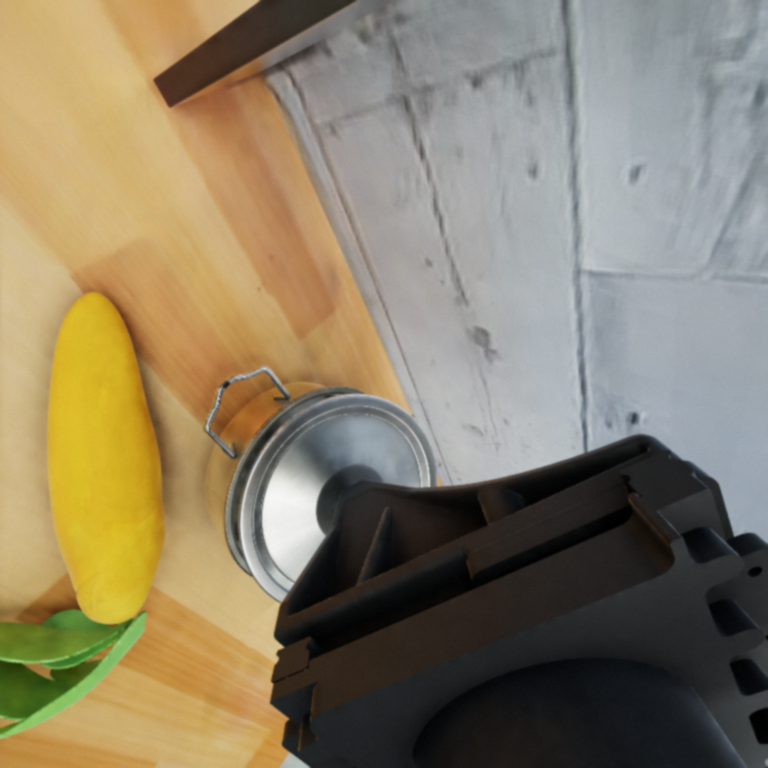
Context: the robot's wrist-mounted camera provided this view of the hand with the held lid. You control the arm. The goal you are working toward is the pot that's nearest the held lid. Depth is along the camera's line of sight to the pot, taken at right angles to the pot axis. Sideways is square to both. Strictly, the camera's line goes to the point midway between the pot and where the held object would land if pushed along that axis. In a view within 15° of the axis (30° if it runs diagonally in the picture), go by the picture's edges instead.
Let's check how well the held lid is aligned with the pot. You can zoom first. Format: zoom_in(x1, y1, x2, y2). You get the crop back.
zoom_in(150, 320, 540, 710)
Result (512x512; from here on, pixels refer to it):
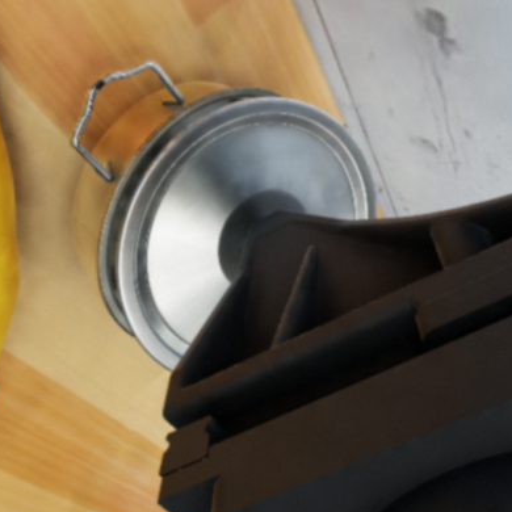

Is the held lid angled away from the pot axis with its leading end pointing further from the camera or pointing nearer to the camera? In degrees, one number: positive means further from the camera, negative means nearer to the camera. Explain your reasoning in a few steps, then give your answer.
Leading end at (261,237)
10 mm back along its center line: (275,247)
If it were straight, that would be at (281,249)
The difference has a component of 5.4 px nearer to the camera
At about 1.8 px/mm, that's 5.4 / 1.8 = 3.0 mm
Its tail end leans asin(3.0 / 10) = 17° that way, so its leading end points further from the camera
=> 17

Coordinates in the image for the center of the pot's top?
(227,217)

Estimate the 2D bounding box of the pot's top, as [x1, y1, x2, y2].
[98, 86, 318, 347]

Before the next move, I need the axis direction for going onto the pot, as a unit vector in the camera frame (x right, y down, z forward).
[-0.72, -0.22, 0.66]

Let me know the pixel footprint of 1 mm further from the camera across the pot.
1.8

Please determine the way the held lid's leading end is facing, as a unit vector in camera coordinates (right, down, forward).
[-0.53, -0.07, 0.85]

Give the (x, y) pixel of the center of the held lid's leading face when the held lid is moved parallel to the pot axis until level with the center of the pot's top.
(230,218)
